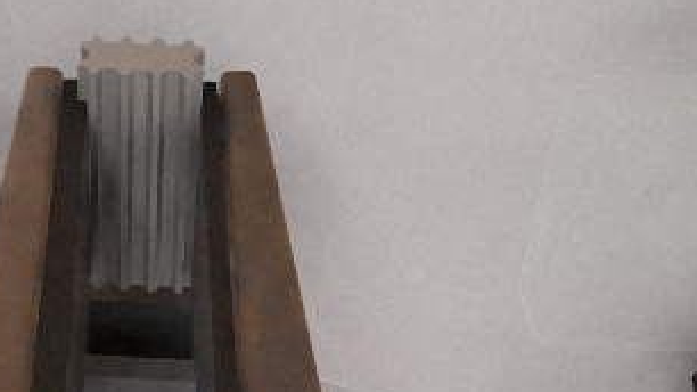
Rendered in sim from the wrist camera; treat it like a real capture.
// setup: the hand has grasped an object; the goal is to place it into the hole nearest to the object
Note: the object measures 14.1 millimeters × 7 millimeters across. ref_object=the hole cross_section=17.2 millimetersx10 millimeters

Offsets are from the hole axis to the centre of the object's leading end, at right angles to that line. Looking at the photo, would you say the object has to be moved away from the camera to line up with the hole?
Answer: No

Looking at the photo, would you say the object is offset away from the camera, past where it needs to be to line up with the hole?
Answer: Yes

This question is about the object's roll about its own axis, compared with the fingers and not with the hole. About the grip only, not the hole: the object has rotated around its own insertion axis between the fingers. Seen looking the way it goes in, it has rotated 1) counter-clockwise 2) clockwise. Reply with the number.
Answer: 2

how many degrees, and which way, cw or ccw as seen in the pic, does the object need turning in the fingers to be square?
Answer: 3° ccw

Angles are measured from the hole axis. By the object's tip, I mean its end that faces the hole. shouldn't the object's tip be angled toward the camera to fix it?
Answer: yes

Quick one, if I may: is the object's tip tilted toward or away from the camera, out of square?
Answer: Away

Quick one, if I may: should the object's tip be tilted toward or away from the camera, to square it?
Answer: Toward
